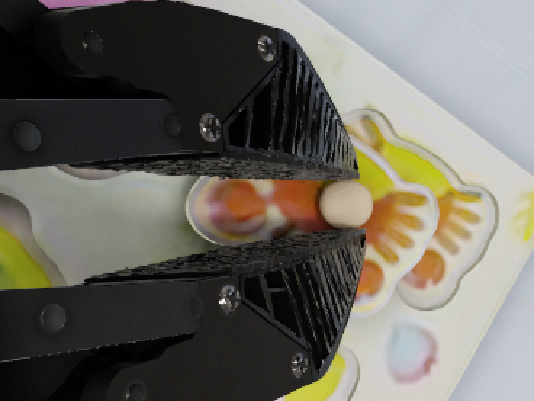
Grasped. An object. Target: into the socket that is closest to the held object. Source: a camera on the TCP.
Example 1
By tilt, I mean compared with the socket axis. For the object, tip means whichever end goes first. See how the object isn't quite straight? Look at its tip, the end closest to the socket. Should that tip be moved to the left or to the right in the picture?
Right
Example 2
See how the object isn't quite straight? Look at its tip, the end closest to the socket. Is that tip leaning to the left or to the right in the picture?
Left
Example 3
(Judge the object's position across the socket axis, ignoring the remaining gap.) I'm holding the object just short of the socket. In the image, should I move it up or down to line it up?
down
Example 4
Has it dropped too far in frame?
No
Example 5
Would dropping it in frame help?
Yes
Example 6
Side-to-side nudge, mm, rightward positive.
24.1 mm
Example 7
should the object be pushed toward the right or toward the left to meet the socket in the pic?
toward the right
